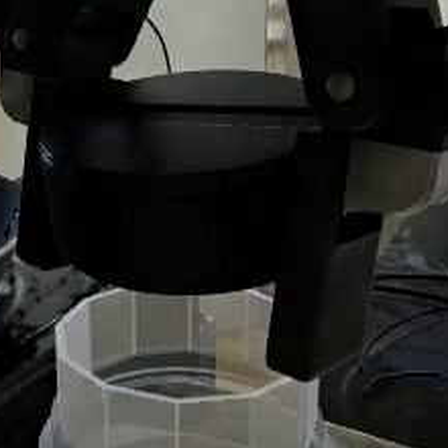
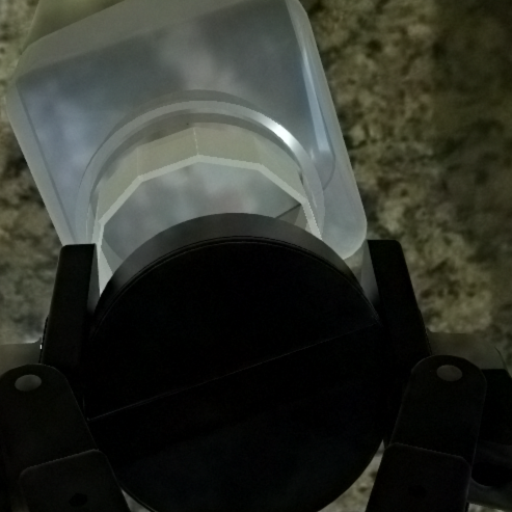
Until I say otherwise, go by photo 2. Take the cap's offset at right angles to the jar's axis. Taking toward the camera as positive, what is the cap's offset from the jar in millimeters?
-8.4 mm
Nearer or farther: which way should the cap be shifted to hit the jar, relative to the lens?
Nearer
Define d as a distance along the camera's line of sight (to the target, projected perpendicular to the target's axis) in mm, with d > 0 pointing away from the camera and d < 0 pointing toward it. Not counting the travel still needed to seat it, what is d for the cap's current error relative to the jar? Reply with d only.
8.4
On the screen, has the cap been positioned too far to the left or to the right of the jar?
It has been positioned too far to the right.
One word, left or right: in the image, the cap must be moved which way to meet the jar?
left
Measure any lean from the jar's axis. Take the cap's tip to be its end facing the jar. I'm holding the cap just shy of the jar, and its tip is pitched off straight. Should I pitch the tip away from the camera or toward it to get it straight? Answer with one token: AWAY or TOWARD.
TOWARD
